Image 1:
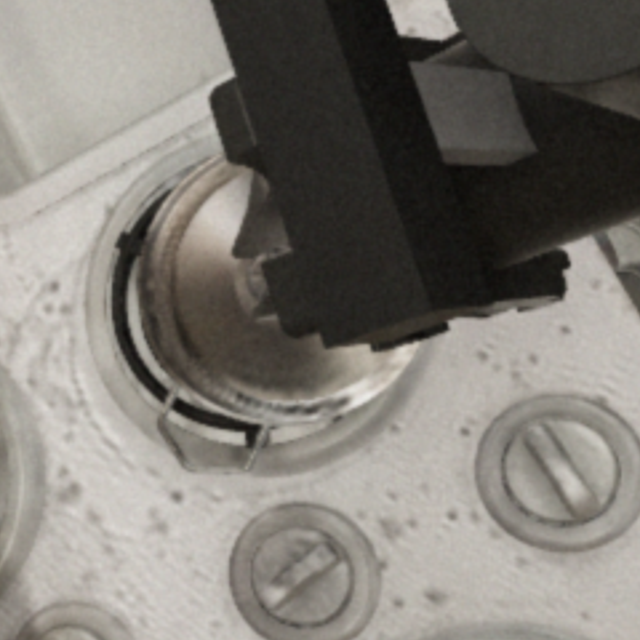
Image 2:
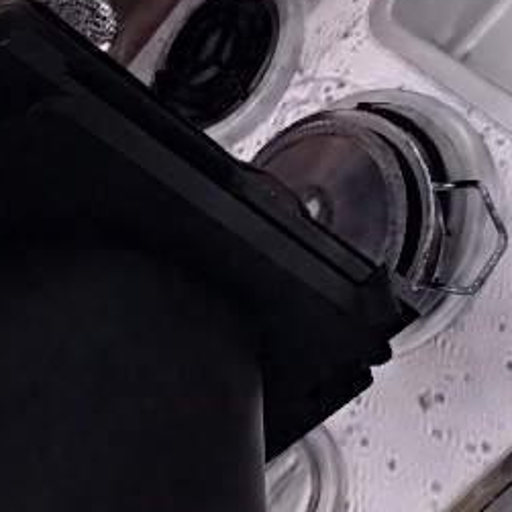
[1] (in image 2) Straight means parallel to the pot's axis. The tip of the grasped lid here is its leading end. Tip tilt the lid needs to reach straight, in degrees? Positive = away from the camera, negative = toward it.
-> +5.0°
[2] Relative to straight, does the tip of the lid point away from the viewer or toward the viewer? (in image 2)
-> toward
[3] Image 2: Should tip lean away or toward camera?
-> away
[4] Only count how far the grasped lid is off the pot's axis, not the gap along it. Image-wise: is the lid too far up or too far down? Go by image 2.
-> Too far down
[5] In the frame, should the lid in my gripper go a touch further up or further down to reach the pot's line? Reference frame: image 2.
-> up
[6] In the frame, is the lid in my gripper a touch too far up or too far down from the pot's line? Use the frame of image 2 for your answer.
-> down
